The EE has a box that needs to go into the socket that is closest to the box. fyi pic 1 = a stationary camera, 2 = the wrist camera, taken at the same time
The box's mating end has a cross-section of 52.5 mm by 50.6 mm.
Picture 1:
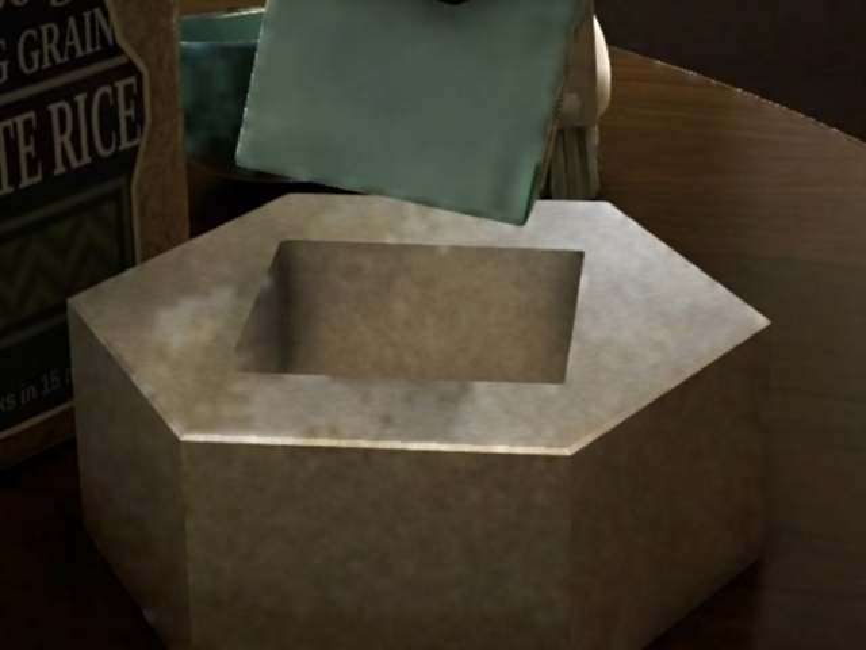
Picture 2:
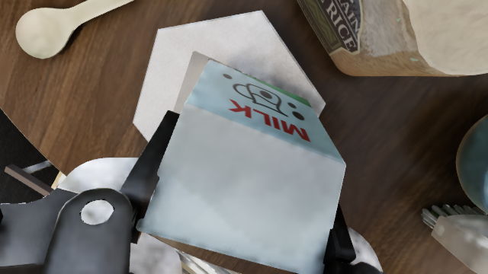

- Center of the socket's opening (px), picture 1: [414, 307]
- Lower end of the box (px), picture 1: [395, 183]
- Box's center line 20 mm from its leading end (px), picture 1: [419, 72]
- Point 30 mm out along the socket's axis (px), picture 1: [411, 145]
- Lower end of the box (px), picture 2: [240, 122]
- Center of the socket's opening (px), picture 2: [220, 114]
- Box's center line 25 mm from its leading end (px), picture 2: [239, 148]
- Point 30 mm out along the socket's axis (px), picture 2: [203, 123]
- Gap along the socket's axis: 17 mm
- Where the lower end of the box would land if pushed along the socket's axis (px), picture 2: [246, 117]
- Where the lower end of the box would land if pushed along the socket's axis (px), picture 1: [397, 272]

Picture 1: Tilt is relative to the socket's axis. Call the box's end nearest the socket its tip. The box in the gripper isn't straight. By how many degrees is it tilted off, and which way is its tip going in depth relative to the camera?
14°, tip toward the camera

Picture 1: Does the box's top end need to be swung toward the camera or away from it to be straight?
The top end needs to be swung toward the camera.

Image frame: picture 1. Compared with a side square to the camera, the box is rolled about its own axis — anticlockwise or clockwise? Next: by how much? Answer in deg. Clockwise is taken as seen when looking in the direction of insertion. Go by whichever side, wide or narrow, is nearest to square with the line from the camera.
5° clockwise

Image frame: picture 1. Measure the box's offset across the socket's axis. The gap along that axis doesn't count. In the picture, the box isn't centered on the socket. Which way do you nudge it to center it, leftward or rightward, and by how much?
Rightward, 3 mm

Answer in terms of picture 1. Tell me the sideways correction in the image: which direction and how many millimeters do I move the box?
Right, 3 mm

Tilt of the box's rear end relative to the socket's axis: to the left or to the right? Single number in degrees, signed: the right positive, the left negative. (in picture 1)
13

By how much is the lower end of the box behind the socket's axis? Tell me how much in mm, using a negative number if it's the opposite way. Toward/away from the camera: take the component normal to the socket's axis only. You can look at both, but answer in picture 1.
16

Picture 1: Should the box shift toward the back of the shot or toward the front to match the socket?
Toward the front
